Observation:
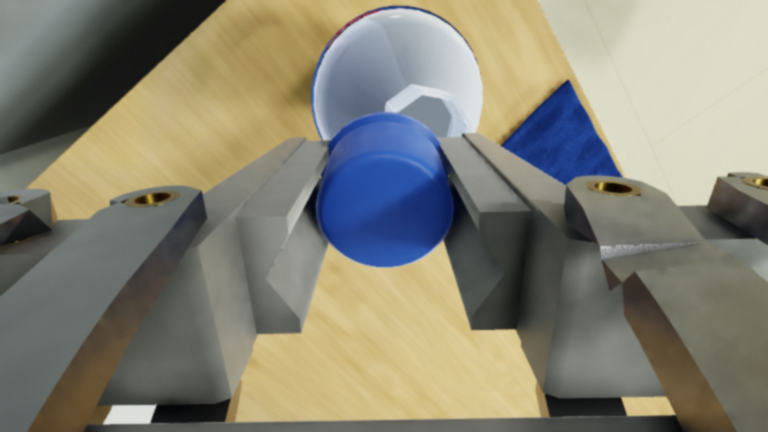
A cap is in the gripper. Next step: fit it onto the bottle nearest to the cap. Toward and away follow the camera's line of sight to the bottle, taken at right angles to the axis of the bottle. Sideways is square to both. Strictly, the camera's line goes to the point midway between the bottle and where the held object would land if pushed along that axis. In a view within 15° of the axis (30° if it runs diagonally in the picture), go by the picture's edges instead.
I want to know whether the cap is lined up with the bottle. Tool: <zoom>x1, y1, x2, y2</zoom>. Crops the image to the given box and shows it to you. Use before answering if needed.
<zoom>200, 0, 530, 330</zoom>
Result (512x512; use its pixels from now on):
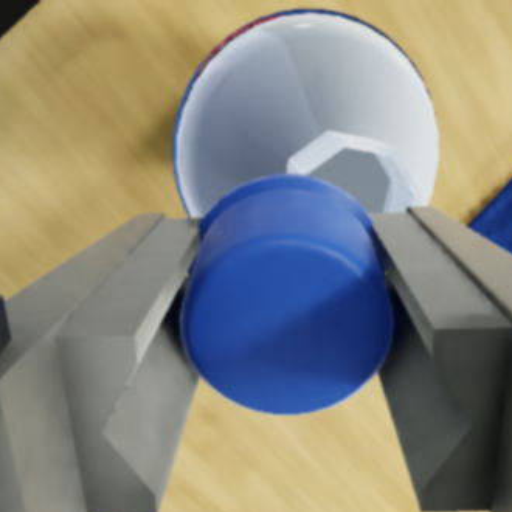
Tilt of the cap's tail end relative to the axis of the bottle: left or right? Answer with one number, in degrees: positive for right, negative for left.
-9
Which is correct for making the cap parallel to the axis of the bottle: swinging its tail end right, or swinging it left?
right
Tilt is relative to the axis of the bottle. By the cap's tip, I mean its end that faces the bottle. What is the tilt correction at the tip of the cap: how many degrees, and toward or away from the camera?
4° away from the camera
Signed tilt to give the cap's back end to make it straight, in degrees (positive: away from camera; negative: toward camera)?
-4°
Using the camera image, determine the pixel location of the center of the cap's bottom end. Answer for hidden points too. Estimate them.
(286, 269)
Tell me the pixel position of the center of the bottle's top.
(354, 208)
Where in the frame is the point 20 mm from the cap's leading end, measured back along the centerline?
(286, 328)
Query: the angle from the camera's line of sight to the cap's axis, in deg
25°
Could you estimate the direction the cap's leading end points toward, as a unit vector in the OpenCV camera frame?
[0.00, -0.52, 0.85]
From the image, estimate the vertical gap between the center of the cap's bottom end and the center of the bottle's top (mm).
22 mm
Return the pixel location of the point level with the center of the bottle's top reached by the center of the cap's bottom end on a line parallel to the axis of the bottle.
(276, 237)
